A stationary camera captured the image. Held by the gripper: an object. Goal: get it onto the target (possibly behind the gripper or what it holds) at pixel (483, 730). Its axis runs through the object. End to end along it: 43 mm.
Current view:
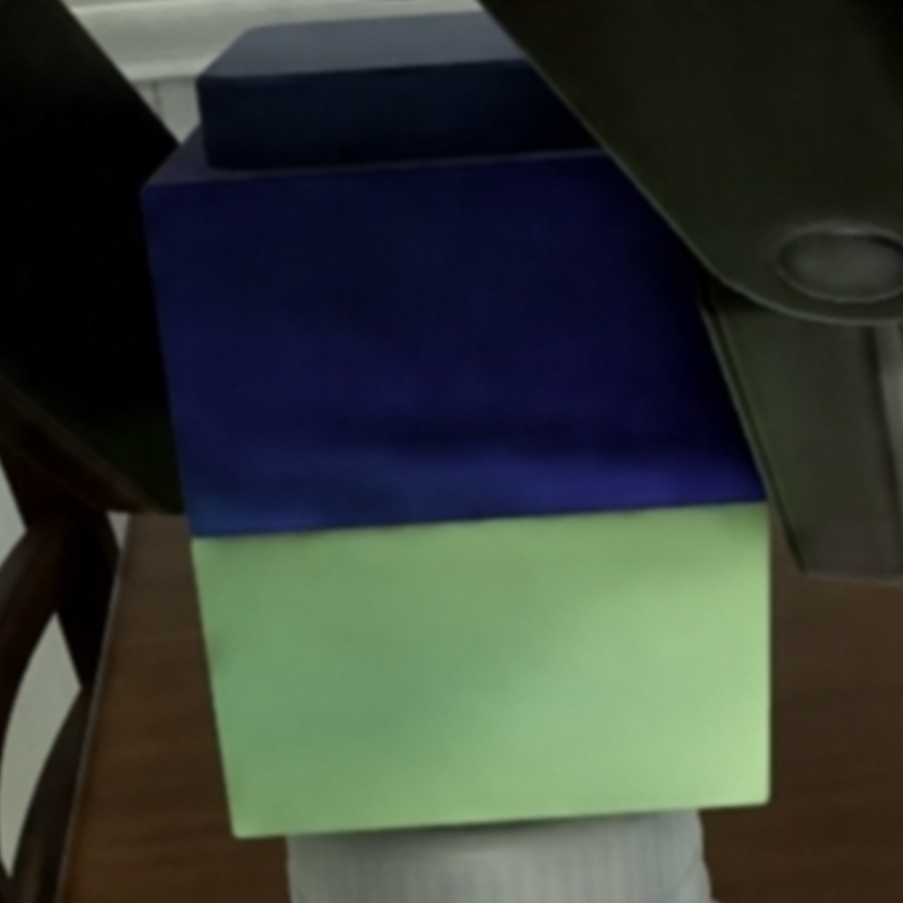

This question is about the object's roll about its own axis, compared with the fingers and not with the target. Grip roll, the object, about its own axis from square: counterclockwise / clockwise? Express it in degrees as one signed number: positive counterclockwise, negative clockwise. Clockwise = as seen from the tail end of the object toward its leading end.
21
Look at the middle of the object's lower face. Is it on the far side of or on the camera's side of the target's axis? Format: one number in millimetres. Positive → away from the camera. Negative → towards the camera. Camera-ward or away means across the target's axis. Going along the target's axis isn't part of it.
2.1
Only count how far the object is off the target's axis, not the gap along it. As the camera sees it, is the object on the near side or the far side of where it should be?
the far side
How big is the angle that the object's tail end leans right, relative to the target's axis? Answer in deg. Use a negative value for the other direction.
1
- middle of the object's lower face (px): (496, 698)
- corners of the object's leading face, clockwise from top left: (283, 614), (700, 587), (770, 807), (232, 841)
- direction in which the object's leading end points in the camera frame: [0.06, 0.91, 0.40]
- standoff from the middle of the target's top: 1.2 mm
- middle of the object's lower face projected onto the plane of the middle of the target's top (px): (497, 713)
